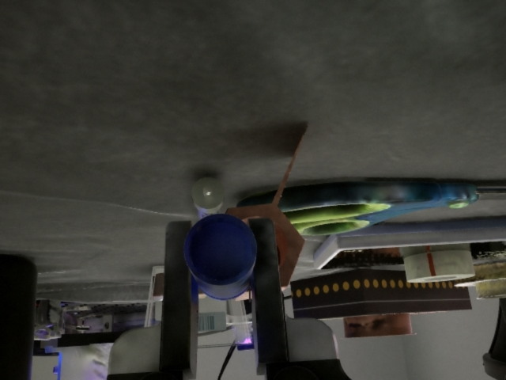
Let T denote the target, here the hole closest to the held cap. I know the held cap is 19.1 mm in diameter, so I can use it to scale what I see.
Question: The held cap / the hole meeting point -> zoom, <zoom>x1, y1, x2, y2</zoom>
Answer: <zoom>150, 150, 380, 380</zoom>
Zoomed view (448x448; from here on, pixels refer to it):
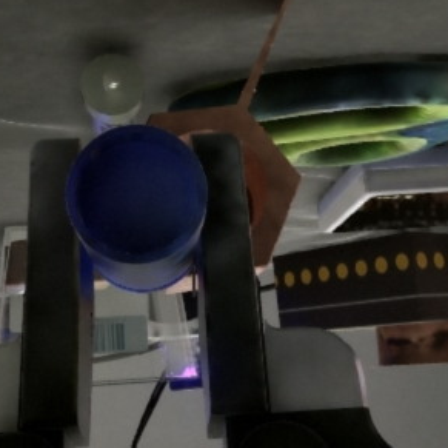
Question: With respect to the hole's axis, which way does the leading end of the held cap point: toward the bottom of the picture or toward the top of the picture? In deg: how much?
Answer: down, 0.4 degrees
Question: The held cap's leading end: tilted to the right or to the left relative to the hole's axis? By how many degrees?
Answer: right, 1.1 degrees
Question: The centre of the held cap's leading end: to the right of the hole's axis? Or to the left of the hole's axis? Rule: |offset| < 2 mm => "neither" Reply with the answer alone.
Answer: left
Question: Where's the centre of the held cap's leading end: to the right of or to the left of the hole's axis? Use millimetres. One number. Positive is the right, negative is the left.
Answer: -10.5
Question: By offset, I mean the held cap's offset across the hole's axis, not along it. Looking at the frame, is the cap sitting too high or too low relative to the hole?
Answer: Too low
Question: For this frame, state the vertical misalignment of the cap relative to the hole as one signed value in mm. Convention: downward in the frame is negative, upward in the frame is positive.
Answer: -7.8 mm
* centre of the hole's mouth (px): (208, 188)
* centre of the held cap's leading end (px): (143, 232)
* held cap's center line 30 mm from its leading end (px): (139, 198)
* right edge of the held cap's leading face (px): (203, 233)
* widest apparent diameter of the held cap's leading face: 120 px
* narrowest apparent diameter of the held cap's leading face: 118 px
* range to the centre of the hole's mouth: 15.2 cm
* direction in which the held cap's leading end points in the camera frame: [-0.04, 0.31, 0.95]
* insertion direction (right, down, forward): [-0.06, 0.30, 0.95]
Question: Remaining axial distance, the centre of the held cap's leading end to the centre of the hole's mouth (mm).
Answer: Unclear from nearly end-on: about 0 to 15 mm. A side view would settle it.
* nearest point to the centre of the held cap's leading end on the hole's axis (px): (209, 184)
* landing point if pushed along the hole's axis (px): (143, 235)
